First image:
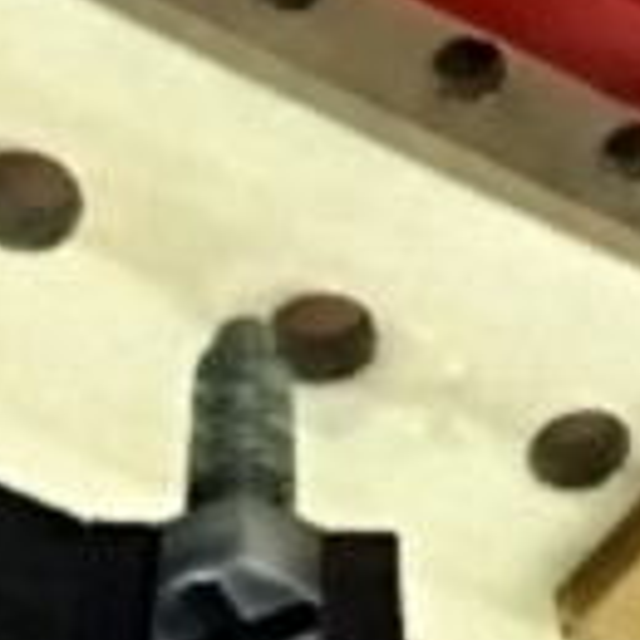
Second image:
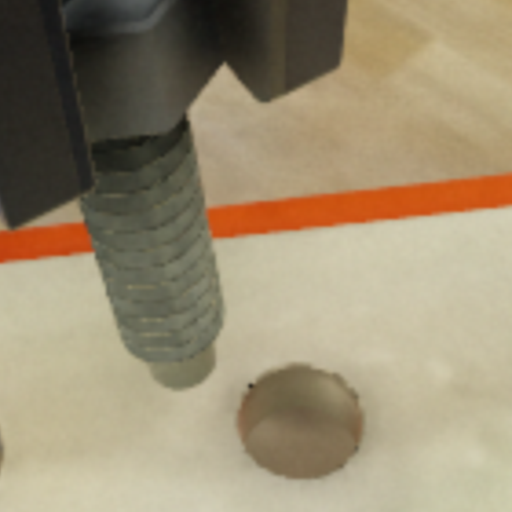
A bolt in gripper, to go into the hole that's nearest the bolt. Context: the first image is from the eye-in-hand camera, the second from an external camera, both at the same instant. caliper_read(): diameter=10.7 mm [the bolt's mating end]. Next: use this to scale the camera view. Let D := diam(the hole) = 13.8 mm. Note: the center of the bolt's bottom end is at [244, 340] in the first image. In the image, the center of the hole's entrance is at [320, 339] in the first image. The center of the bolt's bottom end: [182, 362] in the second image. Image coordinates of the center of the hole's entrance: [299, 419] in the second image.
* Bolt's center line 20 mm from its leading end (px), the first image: [242, 441]
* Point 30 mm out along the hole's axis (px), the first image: [330, 502]
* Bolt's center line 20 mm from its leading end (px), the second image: [152, 240]
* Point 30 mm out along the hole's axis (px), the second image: [296, 262]
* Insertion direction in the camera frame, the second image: [0.05, 0.66, 0.75]
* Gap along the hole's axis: 10.8 mm
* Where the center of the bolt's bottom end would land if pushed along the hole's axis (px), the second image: [191, 412]
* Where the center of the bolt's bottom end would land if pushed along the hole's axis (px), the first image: [244, 287]
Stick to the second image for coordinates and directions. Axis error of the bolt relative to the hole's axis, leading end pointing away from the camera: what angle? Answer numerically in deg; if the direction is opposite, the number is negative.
-4
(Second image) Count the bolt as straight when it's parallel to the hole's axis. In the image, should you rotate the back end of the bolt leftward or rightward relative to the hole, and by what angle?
Rightward, 3°
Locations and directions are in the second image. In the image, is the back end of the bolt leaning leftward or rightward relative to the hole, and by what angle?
Leftward, 3°
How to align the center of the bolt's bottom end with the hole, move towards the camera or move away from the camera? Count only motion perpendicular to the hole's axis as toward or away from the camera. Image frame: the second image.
Towards
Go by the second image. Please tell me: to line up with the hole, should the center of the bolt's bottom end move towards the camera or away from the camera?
Towards
